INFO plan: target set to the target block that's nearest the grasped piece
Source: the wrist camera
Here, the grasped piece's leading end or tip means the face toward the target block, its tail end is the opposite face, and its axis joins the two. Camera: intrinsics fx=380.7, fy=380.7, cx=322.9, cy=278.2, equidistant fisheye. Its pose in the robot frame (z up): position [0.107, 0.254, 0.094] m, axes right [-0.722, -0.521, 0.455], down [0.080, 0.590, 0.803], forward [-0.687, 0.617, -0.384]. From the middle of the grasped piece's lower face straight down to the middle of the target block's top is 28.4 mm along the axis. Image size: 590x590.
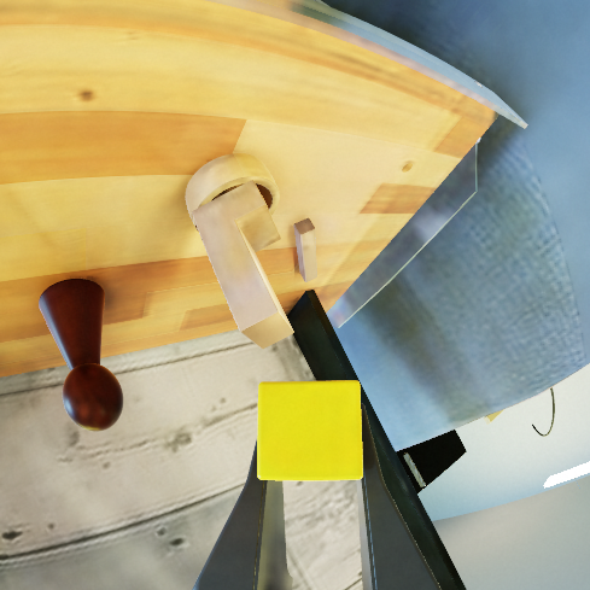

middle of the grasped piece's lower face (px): [315, 395]
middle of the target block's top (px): [270, 332]
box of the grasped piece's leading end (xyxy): [257, 378, 360, 405]
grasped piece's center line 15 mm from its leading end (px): [315, 436]
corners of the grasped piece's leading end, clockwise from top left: [257, 380], [360, 378], [353, 403], [286, 405]
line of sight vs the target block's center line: 71°
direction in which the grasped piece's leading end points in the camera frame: [-0.02, -0.90, 0.43]
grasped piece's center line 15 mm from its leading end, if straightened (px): [334, 432]
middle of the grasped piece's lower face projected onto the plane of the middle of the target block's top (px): [281, 328]
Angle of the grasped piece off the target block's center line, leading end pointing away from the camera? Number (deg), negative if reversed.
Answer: 1
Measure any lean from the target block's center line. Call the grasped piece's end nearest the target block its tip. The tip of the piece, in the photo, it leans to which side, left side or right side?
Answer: right
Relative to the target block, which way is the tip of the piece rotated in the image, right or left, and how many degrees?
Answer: Right, 26 degrees
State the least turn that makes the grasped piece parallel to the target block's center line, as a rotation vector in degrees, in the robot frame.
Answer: [15, -21, 0]
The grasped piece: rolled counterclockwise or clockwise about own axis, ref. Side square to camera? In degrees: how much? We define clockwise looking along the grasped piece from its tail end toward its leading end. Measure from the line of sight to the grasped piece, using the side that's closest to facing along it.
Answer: 4° counterclockwise
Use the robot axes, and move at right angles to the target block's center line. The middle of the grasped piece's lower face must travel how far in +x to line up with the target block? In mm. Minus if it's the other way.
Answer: 3.7
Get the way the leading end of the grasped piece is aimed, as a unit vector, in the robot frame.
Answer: [-0.36, -0.25, -0.90]
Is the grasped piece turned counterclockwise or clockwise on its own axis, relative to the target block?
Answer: clockwise
